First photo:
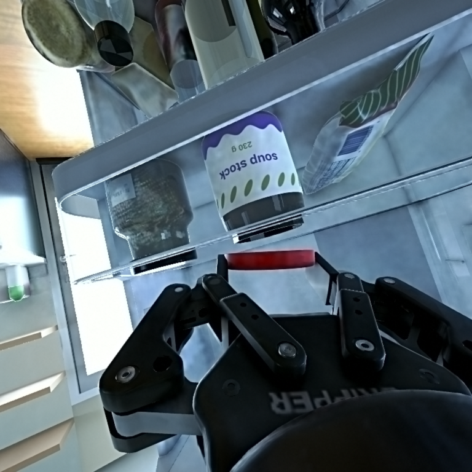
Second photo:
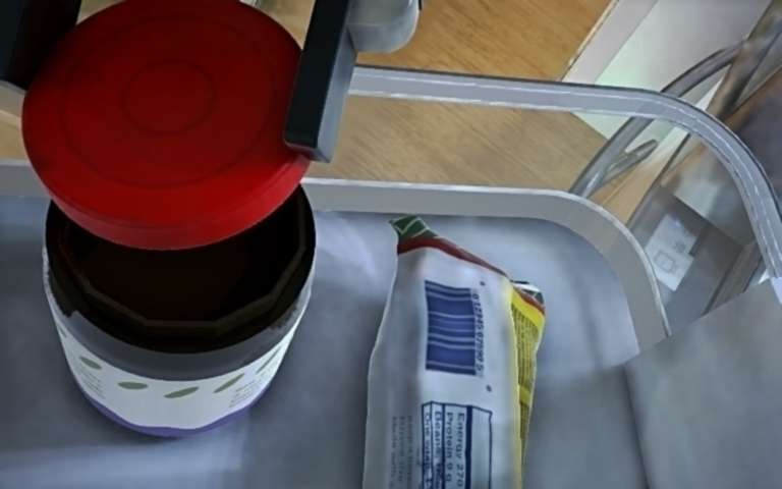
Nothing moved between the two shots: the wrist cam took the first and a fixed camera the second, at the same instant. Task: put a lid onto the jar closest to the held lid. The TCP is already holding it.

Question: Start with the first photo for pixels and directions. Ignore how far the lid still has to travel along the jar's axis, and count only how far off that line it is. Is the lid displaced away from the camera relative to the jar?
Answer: No
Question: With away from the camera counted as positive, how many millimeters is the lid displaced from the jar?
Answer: -15.6 mm
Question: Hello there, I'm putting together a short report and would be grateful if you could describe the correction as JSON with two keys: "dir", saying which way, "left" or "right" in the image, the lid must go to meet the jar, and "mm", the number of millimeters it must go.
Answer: {"dir": "right", "mm": 4.1}
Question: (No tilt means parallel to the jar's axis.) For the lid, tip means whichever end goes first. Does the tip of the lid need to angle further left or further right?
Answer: Further left
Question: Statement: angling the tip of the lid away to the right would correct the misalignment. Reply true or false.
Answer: false
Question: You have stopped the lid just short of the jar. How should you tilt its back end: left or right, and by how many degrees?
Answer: Right, 12°
